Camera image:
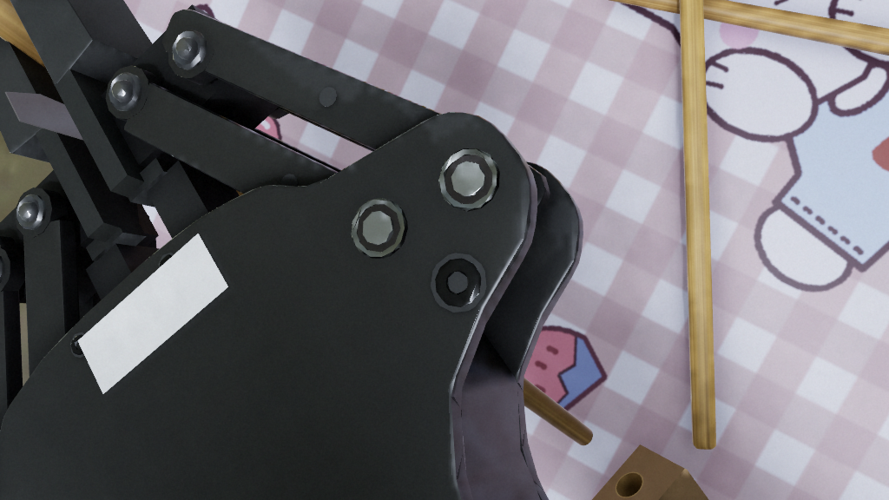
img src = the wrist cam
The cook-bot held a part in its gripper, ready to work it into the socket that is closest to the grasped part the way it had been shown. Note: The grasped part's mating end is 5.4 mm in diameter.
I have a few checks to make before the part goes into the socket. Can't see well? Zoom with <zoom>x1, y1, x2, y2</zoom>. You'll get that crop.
<zoom>510, 300, 710, 500</zoom>
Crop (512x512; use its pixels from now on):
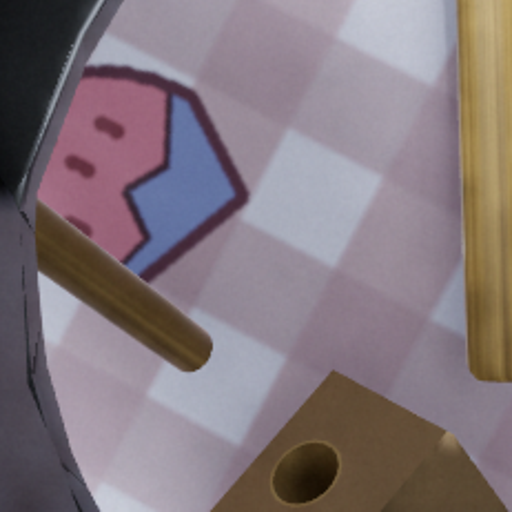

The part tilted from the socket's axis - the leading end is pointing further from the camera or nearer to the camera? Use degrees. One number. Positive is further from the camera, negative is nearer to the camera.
16

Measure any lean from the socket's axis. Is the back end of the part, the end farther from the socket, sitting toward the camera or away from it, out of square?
Toward the camera

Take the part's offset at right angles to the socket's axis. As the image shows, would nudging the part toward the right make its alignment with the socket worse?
No

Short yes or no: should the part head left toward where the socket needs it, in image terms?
No

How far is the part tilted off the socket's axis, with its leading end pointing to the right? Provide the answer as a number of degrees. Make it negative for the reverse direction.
9

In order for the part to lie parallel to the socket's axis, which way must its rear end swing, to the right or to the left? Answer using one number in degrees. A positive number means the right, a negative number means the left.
9

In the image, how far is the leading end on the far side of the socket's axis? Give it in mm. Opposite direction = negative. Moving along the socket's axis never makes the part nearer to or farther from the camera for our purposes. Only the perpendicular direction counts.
7.1

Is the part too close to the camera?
No.

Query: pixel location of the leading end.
(196, 353)

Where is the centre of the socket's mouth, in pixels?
(305, 472)

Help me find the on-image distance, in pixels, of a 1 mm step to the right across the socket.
9.5

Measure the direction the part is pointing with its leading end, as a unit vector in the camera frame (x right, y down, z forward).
[0.61, 0.52, 0.60]

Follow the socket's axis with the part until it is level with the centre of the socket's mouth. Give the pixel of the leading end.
(266, 442)

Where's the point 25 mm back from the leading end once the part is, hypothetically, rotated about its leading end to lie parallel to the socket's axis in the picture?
(71, 193)
